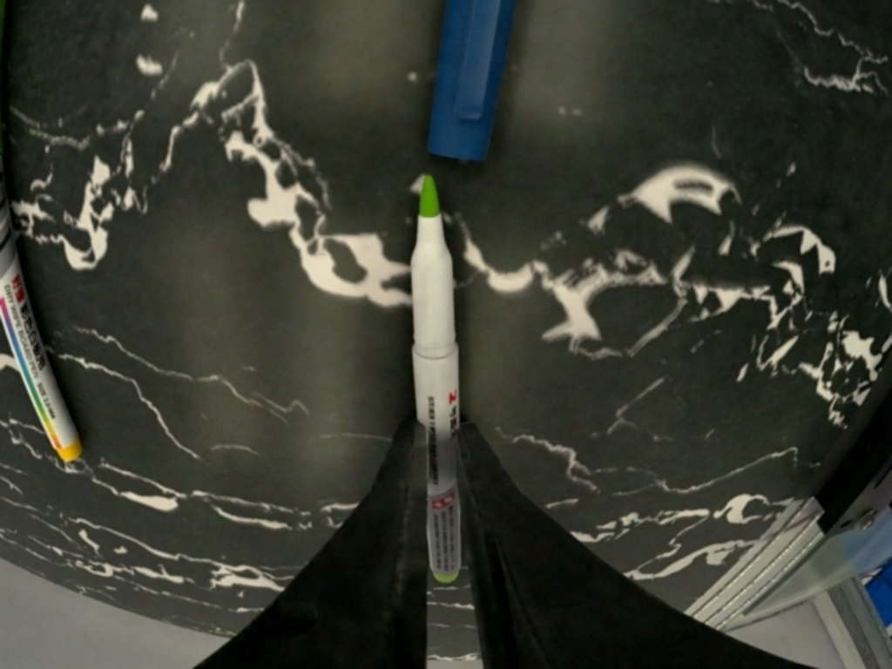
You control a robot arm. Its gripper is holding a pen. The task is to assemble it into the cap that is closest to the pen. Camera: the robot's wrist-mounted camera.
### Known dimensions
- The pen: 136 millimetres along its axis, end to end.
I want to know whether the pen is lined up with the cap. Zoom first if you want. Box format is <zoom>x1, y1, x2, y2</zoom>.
<zoom>350, 110, 540, 300</zoom>
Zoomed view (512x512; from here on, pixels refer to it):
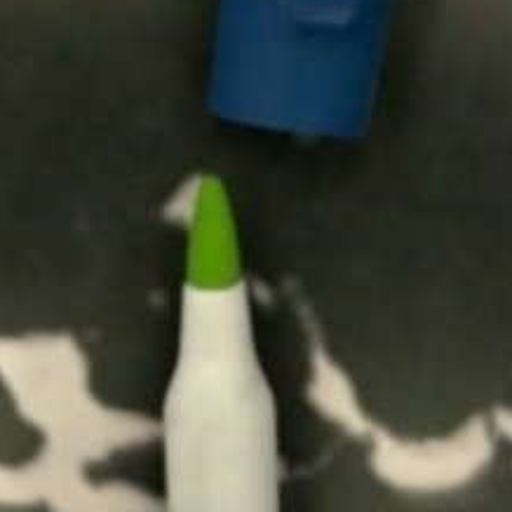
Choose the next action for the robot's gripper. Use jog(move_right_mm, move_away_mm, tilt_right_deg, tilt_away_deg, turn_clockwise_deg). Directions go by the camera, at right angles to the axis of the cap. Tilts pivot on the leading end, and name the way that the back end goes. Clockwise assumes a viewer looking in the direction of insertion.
jog(4.6, 0.9, -10, -1, 0)
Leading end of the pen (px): (210, 176)
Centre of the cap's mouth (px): (287, 120)
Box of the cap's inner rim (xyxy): [219, 107, 355, 134]
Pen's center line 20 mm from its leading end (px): (220, 444)
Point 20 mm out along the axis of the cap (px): (246, 391)
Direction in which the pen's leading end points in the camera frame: [-0.02, -0.86, -0.52]
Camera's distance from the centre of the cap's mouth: 8.3 cm
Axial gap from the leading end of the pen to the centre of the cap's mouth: 4.5 mm
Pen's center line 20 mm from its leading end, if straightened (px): (175, 443)
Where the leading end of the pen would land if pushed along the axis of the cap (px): (219, 112)
